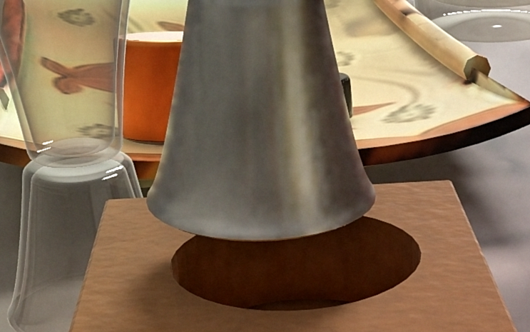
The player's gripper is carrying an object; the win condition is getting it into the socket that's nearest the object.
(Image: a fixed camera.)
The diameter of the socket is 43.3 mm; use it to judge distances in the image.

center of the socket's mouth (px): [295, 256]
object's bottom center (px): [261, 198]
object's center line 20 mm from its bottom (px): [258, 85]
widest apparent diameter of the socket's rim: 251 px
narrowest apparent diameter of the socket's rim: 99 px
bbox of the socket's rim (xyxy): [170, 210, 420, 310]
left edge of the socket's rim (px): [170, 263]
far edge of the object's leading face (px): [260, 161]
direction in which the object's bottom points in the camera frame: [0.00, 0.91, 0.42]
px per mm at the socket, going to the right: 5.8
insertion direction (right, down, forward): [0.03, 0.91, 0.42]
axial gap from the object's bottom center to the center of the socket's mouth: 10.2 mm
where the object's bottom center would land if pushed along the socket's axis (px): [265, 253]

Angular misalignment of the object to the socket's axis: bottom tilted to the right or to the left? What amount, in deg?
2° left

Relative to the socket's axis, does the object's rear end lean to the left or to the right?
right

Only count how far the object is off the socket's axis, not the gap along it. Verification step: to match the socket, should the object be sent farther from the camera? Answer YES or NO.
NO

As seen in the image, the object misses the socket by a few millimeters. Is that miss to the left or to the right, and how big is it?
To the left, 5.3 mm

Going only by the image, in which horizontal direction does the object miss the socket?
Leftward
